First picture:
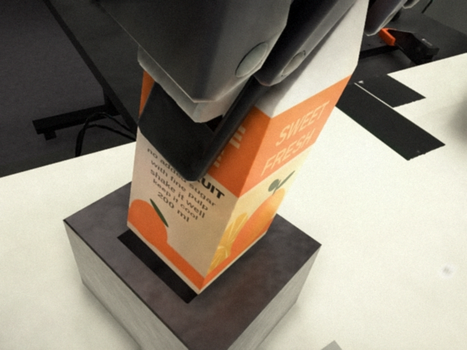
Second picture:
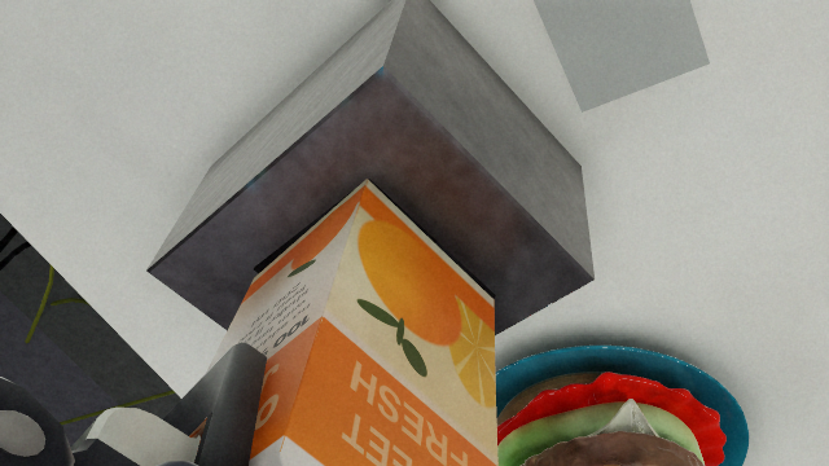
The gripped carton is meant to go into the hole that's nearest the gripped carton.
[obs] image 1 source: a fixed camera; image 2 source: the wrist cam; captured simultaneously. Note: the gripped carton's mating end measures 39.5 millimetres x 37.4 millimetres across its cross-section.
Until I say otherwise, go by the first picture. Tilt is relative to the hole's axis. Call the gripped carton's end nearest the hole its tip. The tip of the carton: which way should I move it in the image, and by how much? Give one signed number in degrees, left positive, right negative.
-8°
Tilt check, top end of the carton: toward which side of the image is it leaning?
Right
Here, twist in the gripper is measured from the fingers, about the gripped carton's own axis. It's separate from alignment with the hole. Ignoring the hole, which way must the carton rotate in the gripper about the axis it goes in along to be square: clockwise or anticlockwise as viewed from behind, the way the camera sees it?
anticlockwise
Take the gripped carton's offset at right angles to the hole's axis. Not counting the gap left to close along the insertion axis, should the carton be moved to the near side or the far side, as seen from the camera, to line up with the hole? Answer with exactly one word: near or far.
far
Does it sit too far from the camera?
No.
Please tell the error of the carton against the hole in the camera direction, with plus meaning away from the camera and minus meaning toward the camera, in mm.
-0.7 mm
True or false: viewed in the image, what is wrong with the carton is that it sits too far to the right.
True
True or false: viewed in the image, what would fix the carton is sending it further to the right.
False
